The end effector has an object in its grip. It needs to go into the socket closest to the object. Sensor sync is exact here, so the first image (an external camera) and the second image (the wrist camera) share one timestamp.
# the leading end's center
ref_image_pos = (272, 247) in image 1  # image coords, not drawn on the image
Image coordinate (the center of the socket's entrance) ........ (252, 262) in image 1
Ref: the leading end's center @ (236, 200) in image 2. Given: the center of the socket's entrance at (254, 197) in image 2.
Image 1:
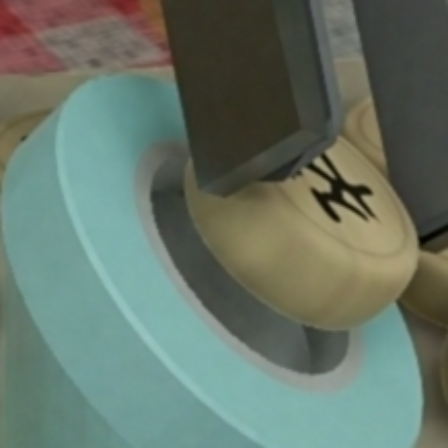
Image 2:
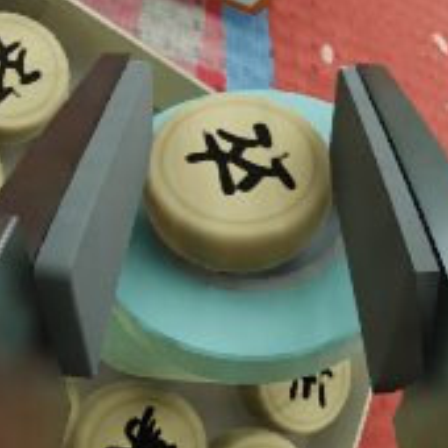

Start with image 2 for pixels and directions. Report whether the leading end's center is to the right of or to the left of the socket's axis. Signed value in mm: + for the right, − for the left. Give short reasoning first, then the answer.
Leading end at (236, 200), socket at (254, 197)
Gap along the axis ≈ 1.5 mm
Pushed straight in, it lands at (236, 206)
Its miss has a component of 17.7 px to the left
Scale that way ≈ 6.22 px/mm
Offset = 17.7 / 6.22 = 2.8 mm
Answer: -2.8
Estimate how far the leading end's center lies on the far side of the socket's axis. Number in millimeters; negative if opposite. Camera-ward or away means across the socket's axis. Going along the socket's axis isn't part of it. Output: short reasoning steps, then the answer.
Image 2: leading end at (236, 200), socket at (254, 197)
Image 1: leading end at (272, 247), socket at (252, 262)
Let g be the gap along the axis, d the offset away from image 2's camera, and s the offset to the right in image 2
s ≈ -2.8 mm
In image 2 it looks -0.4 mm out along the axis: 0.64 g + 0.77 d + 0.02 s = -0.4
In image 1 it looks 2.8 mm out along the axis: 0.89 g - 0.25 d - 0.37 s = 2.8
Solving: g = 1.5 mm, d = -1.7 mm
Answer: -1.7
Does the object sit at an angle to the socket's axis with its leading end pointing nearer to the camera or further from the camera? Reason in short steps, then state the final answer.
Leading end at (236, 200)
10 mm back along its center line: (239, 160)
If it were straight, that would be at (234, 156)
The difference has a component of 3.7 px nearer to the camera
At about 5.04 px/mm, that's 3.7 / 5.04 = 0.7 mm
Its tail end leans asin(0.7 / 10) = 4° that way, so its leading end points further from the camera
Answer: Further
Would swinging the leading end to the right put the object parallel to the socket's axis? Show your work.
Leading end at (236, 200)
10 mm back along its center line: (239, 160)
If it were straight, that would be at (234, 156)
The difference has a component of 4.6 px to the right
At about 6.95 px/mm, that's 4.6 / 6.95 = 0.7 mm
Its tail end leans asin(0.7 / 10) = 4° that way, so its leading end points to the left
Answer: Yes
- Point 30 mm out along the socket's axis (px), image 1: (439, 96)
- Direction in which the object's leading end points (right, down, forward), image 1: [-0.63, 0.70, 0.32]
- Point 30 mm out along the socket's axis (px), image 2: (252, 43)
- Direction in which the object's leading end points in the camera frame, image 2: [-0.02, 0.63, 0.78]
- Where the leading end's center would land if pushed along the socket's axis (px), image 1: (263, 254)
